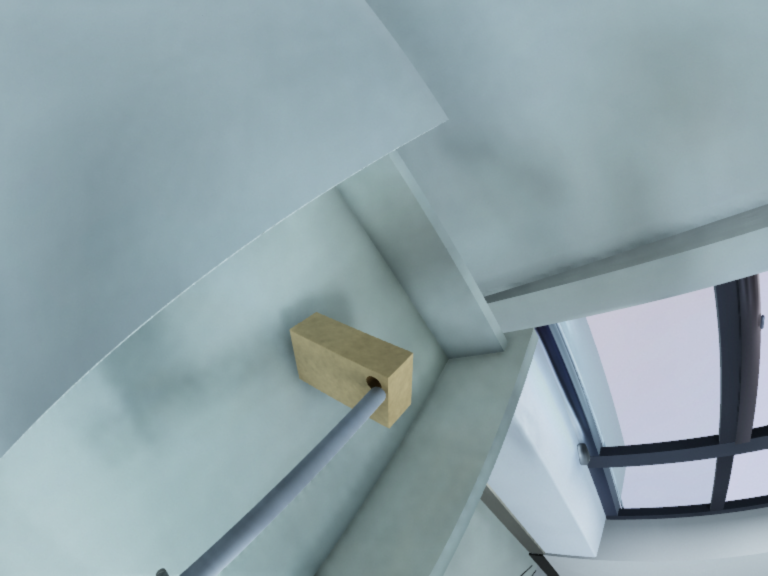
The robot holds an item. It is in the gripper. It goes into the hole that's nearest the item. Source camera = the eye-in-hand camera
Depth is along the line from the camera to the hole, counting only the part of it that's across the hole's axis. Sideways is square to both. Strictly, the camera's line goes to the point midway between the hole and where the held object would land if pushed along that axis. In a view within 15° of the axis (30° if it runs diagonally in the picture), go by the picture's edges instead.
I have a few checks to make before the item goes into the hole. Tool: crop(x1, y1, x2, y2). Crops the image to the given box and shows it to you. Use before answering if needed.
crop(330, 340, 430, 440)
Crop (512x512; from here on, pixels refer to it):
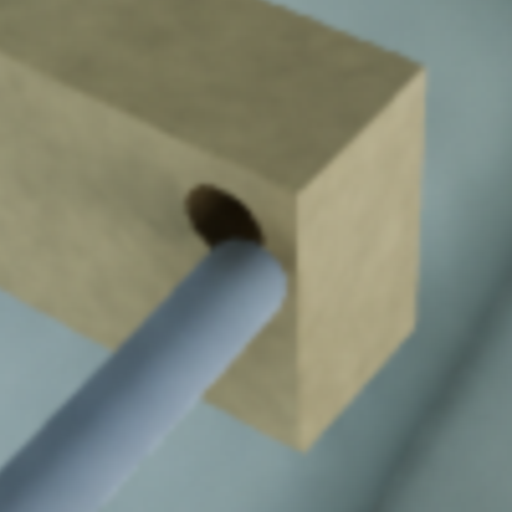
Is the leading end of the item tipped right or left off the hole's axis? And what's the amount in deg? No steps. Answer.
left, 2°
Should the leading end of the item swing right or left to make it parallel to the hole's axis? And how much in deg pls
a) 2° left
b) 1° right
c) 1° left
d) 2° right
d
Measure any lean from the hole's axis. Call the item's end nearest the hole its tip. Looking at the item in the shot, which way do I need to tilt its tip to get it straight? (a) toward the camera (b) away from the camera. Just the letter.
a
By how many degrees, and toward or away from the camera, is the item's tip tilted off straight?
5 degrees, away from the camera.
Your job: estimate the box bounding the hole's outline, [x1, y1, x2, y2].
[185, 185, 264, 263]
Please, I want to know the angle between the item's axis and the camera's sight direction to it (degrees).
51°
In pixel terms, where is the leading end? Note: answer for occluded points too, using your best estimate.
(254, 268)
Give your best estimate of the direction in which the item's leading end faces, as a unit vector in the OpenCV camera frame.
[0.51, -0.38, 0.77]
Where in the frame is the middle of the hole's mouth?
(224, 224)
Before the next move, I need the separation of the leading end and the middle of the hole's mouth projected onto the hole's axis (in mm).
1.7 mm
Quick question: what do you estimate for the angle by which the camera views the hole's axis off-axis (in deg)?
56°
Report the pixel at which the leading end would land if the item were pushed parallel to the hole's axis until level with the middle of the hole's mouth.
(262, 260)
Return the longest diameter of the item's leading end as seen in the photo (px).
84 px
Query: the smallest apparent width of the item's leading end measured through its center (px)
52 px
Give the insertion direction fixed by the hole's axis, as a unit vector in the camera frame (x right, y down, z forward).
[0.58, -0.41, 0.71]
